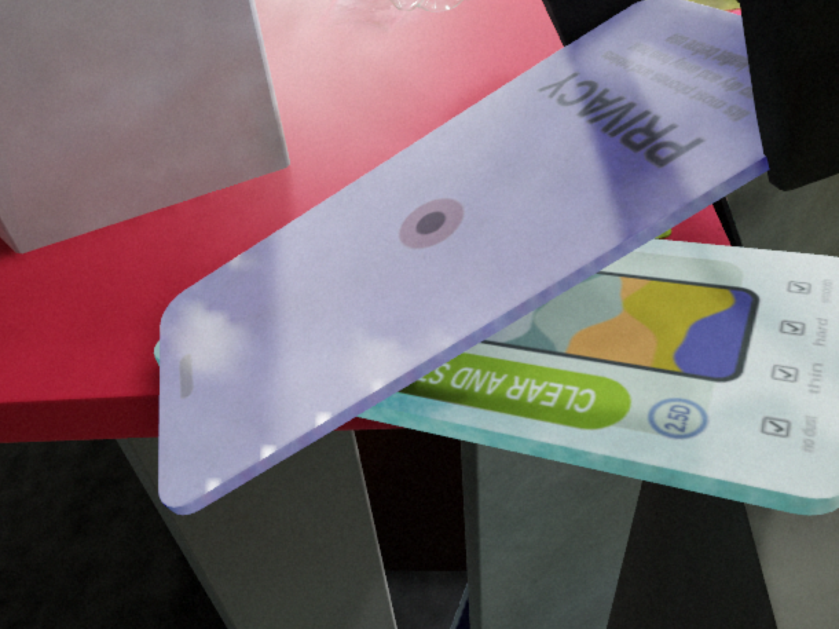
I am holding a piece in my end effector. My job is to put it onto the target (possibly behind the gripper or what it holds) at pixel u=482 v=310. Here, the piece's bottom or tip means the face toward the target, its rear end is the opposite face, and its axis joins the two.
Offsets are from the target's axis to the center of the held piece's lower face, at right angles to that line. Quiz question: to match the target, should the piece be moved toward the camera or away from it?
Away from it
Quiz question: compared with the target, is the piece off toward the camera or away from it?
Toward it
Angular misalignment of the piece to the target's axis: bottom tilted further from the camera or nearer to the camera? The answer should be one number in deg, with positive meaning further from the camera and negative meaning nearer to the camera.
+6
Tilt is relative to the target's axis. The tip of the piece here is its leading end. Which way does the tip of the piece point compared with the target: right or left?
Right
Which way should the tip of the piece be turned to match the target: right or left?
Left
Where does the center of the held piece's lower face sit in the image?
[438, 236]
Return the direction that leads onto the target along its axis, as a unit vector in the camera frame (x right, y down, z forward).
[0.18, 0.71, 0.68]
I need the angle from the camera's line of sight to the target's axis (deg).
49°
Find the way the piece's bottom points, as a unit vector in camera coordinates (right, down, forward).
[0.48, 0.59, 0.65]
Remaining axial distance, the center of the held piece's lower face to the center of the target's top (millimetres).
27.5 mm
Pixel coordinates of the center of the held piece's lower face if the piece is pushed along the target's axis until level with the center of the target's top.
[444, 330]
